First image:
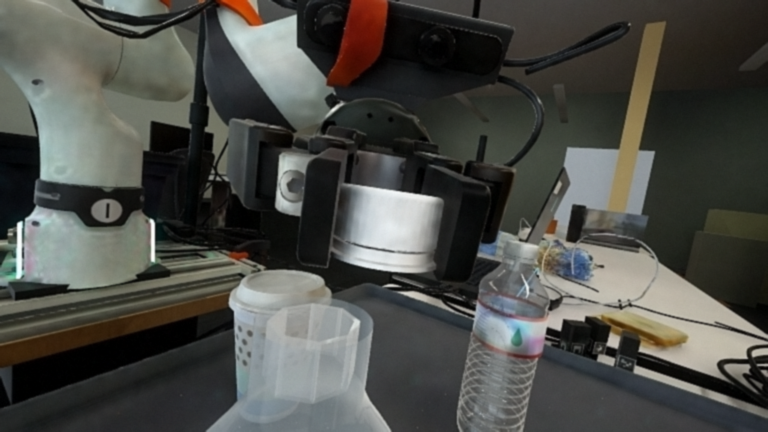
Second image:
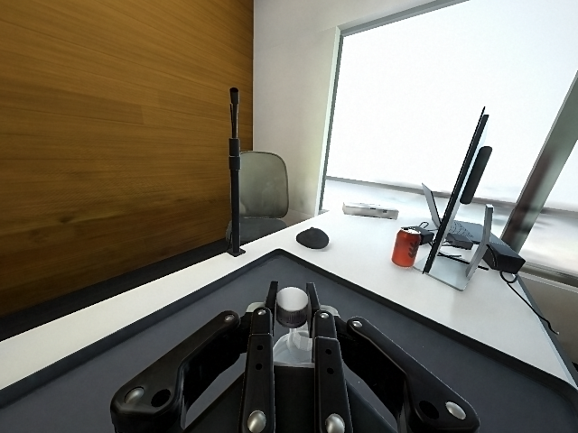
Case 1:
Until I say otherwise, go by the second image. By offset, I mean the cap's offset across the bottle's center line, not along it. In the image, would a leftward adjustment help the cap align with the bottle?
No
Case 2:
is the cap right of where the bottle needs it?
no
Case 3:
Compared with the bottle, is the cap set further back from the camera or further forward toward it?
Further forward
